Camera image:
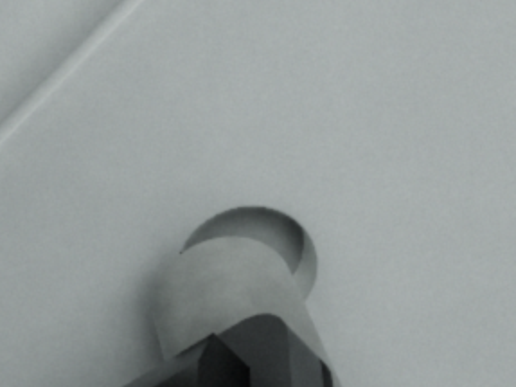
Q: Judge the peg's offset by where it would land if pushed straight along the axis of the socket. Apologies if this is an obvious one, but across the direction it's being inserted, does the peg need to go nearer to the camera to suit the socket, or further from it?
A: further
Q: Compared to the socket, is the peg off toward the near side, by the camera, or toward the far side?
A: Toward the near side, 3.2 mm.
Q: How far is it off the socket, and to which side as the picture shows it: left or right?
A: 3.6 mm to the left
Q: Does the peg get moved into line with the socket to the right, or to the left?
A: right
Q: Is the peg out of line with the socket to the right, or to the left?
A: left
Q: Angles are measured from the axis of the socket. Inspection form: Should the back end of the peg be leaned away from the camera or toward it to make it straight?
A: The back end should be leaned 5.7° toward the camera.
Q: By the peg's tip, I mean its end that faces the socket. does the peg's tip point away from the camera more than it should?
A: no
